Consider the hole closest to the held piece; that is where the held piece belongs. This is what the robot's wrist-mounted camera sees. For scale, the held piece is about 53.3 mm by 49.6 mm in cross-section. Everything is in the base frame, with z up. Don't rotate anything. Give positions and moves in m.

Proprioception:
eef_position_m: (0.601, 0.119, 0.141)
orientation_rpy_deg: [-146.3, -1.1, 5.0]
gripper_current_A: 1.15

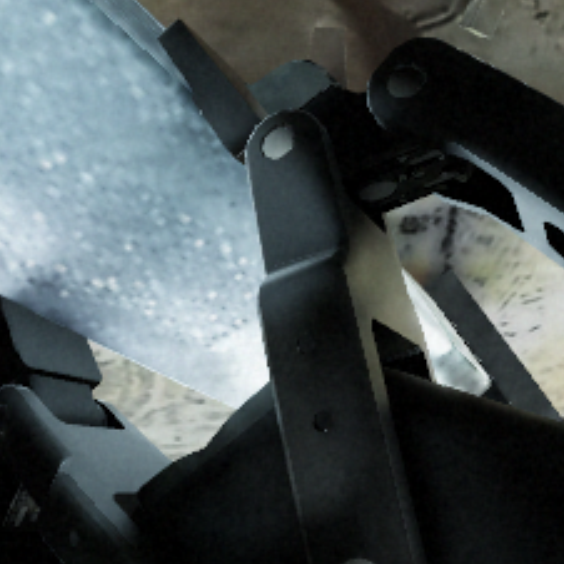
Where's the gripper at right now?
(0.601, 0.119, 0.141)

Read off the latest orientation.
[-146.3, -1.1, 5.0]
